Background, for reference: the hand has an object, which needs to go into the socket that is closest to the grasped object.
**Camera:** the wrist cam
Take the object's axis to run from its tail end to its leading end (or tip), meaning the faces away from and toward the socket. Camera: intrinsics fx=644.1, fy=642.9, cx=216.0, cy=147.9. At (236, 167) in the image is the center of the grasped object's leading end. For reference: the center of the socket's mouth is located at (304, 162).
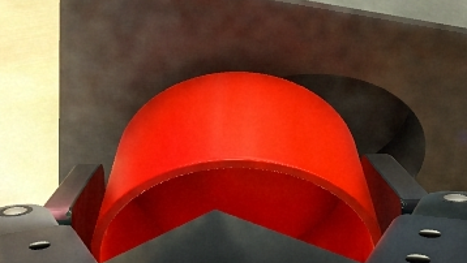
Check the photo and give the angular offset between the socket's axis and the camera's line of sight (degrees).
50°
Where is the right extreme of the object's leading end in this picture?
(354, 161)
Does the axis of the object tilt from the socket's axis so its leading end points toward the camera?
No
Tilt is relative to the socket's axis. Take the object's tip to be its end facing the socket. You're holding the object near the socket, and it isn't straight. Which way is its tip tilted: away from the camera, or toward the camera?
away
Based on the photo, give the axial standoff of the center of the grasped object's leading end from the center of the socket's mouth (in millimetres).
6.0 mm
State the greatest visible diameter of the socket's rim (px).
240 px
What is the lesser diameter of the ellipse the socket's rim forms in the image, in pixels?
154 px
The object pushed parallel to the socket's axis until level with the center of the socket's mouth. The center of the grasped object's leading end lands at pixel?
(236, 149)
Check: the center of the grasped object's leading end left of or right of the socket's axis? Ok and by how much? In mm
Left, 17.5 mm
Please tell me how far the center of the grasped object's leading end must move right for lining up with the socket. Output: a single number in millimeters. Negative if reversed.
17.5
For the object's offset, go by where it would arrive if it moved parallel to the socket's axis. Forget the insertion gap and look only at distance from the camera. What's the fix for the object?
Move it away from the camera.
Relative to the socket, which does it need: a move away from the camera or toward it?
away
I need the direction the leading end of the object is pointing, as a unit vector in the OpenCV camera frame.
[0.02, -0.63, 0.77]
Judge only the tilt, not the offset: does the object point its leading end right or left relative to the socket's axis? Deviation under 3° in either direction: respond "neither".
neither
